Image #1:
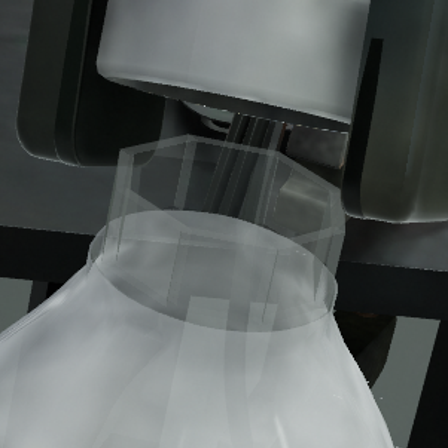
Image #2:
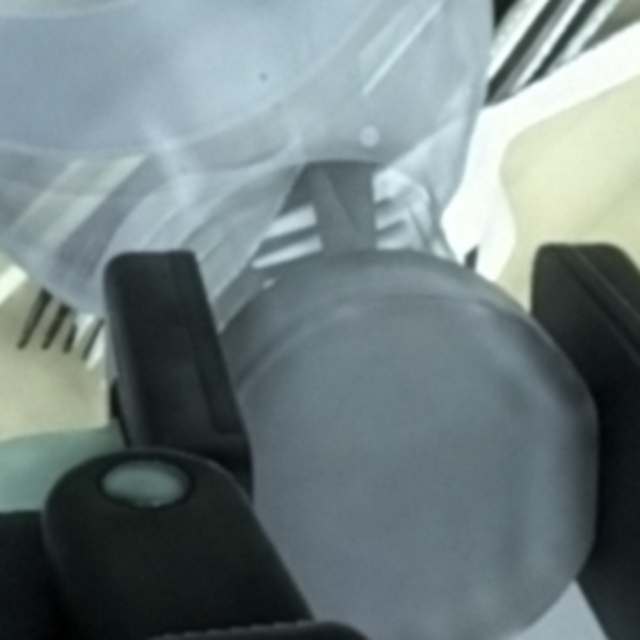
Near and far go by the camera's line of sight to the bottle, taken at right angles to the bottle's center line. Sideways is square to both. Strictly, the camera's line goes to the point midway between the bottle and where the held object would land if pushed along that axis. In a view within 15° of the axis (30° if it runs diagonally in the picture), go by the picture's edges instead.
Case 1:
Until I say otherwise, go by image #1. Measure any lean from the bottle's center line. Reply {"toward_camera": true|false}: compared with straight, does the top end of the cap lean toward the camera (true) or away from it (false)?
{"toward_camera": false}
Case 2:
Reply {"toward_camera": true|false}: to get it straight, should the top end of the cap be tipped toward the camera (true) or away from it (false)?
{"toward_camera": true}
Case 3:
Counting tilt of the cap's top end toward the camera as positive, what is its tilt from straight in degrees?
-26°
